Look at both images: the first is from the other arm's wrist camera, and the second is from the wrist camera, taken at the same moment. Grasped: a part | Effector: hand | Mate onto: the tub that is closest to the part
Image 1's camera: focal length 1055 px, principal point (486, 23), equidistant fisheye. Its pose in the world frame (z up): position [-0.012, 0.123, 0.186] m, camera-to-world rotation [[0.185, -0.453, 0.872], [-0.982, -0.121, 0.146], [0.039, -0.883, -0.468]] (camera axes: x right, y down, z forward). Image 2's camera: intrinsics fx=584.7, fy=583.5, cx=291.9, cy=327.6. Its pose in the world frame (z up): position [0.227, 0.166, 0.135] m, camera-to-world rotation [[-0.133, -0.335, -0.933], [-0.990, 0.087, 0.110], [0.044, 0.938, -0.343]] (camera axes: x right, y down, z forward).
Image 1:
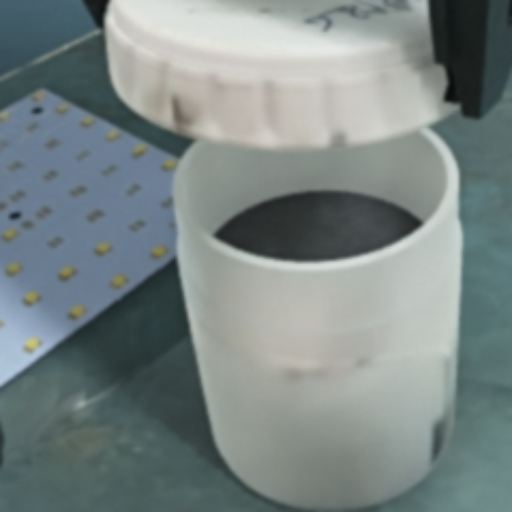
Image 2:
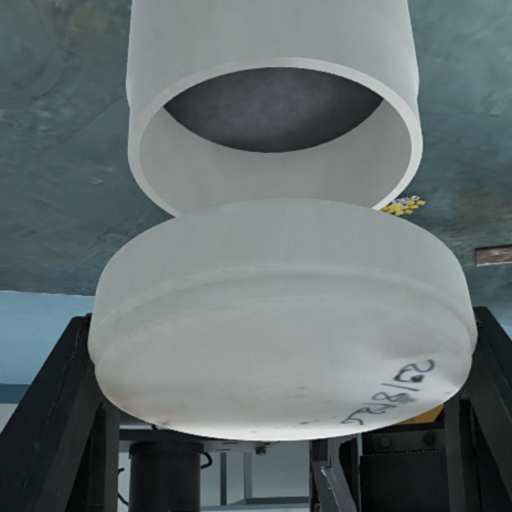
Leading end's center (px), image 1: (296, 64)
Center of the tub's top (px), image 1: (314, 175)
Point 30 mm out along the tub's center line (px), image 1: (307, 32)
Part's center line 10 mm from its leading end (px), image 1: (296, 9)
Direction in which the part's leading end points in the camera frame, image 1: [-0.06, 0.93, 0.37]
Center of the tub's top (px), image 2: (276, 168)
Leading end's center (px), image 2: (282, 309)
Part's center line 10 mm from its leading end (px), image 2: (284, 361)
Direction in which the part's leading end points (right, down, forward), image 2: [-0.03, -0.89, 0.45]
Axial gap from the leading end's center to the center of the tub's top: 26.2 mm
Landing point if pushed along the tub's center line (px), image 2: (277, 182)
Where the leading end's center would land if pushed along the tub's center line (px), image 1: (304, 189)
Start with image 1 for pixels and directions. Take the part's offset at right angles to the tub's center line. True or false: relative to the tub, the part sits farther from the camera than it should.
False
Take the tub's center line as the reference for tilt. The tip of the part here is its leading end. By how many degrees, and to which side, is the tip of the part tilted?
3° to the left
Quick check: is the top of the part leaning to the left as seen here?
No.
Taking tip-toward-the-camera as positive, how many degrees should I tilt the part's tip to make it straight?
-6 degrees
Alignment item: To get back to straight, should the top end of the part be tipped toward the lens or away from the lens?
The top end should be tipped 6° toward the lens.
